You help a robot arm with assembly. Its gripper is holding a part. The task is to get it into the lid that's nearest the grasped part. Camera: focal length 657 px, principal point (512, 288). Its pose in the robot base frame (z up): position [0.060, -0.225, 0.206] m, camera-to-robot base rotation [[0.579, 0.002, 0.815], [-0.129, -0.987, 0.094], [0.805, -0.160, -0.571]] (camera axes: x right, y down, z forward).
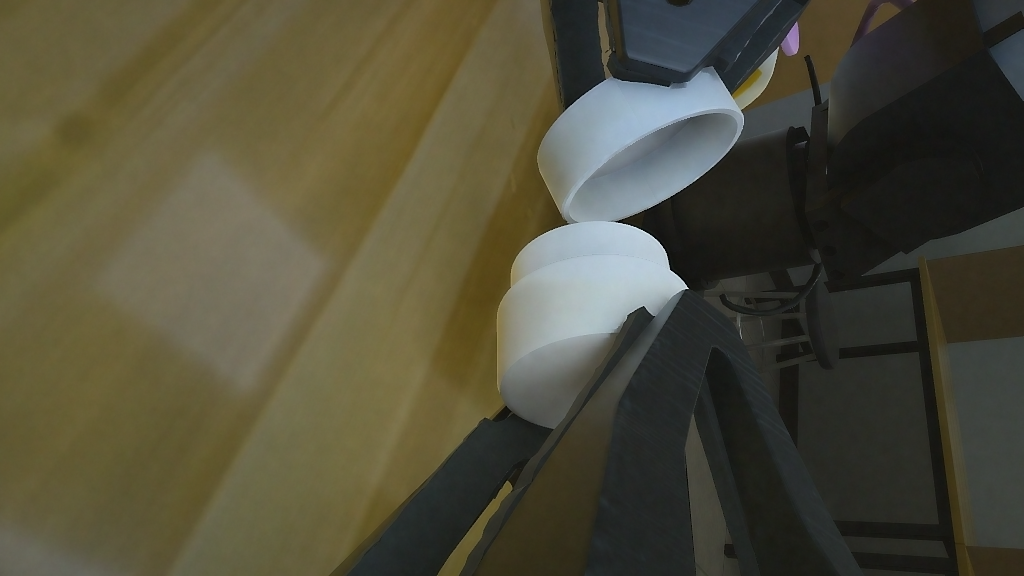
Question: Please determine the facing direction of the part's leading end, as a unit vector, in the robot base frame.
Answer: [0.48, 0.84, -0.23]
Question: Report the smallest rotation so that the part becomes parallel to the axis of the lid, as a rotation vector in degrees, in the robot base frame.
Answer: [-4, 10, 27]
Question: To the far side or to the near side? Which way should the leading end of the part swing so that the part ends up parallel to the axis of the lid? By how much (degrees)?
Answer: near side, 26.0°
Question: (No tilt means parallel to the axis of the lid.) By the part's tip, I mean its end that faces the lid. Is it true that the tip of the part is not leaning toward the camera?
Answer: Yes
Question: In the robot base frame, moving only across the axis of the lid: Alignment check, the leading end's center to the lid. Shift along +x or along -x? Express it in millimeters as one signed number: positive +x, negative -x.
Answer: -2.6
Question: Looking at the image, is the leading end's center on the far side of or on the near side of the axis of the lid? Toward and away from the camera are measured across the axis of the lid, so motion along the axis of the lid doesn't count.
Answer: far side
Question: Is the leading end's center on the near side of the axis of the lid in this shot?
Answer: no
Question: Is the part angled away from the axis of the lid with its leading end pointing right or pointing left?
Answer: right
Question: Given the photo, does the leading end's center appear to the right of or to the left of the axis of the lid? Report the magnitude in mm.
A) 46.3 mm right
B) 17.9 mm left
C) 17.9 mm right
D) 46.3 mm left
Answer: B
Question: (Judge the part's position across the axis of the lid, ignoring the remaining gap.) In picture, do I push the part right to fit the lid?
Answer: Yes
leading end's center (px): (588, 274)
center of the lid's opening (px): (652, 173)
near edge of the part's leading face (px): (568, 224)
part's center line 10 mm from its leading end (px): (593, 319)
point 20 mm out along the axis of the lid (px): (709, 275)
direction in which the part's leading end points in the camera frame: [-0.02, -0.80, 0.61]
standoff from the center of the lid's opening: 8.1 mm
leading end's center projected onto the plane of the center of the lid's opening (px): (570, 237)
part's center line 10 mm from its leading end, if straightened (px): (613, 323)
